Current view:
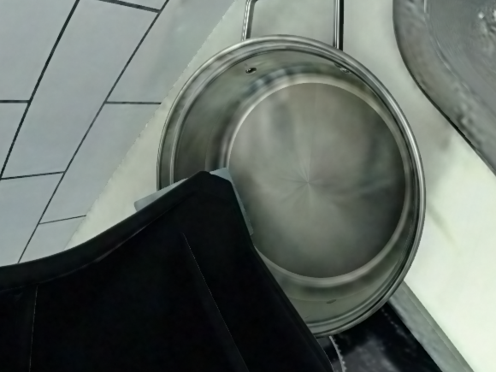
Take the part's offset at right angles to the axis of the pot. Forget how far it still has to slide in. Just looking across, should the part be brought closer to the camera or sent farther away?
closer
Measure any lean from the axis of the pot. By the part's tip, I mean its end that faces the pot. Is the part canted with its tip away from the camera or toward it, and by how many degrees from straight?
Tip away from the camera, 2°
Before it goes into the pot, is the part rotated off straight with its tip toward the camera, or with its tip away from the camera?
It's rotated with its tip away from the camera.
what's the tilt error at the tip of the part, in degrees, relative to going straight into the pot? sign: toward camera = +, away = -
-2°
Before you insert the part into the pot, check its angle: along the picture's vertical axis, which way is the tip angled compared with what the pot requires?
Up
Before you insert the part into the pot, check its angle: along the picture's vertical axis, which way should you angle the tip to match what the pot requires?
Down
